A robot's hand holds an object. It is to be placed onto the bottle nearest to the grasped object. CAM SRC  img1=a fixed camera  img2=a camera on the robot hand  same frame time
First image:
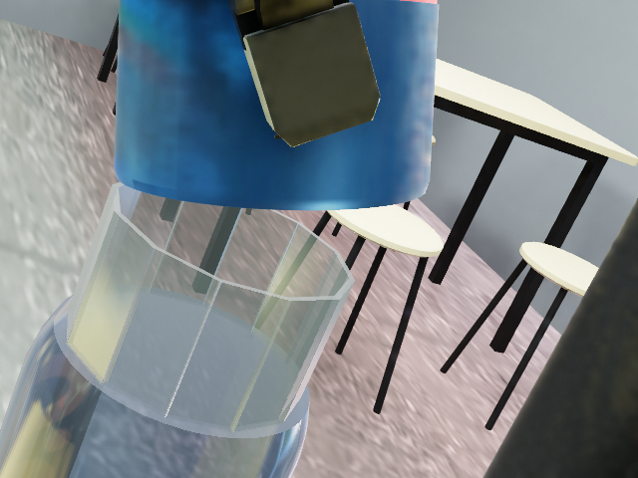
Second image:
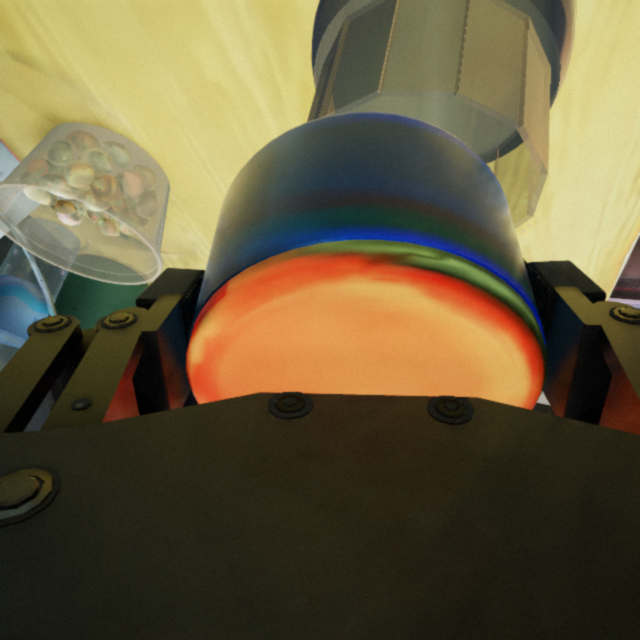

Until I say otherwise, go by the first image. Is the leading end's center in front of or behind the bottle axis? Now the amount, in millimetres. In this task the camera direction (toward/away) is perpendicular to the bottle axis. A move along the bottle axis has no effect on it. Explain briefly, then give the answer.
The first image: leading end at (272, 178), bottle at (236, 233)
The second image: leading end at (361, 247), bottle at (415, 189)
Let g be the gap along the axis, d the offset away from the first image's camera, and s the offset to the right in the first image
s ≈ 2.8 mm
In the first image it looks 13.1 mm out along the axis: 0.94 g + 0.34 d = 13.1
In the second image it looks -9.9 mm across the axis (right is positive): 0.98 d - 0.21 s = -9.9
Solving: g = 17.4 mm, d = -9.5 mm
Answer: In front, 9.5 mm

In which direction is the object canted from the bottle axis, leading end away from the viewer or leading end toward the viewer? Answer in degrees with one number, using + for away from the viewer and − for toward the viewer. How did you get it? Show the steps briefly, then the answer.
If it were straight, the object would be seen about 74° from end-on
It's seen about 80° from end-on
Its back end leans 80 - 74 = 6° away from the viewer, so its leading end points toward the viewer
Answer: -6

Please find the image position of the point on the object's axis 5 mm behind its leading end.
(273, 154)

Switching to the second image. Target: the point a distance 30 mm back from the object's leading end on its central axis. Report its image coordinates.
(361, 350)

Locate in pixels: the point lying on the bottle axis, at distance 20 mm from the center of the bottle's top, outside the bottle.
(404, 261)

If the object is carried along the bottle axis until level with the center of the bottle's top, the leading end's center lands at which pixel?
(373, 186)

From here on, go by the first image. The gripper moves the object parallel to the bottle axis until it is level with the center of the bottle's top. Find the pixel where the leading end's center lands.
(242, 252)

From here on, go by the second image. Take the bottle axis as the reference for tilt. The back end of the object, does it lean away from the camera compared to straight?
No

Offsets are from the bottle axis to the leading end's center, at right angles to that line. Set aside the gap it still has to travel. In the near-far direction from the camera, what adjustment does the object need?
Move it nearer the camera.
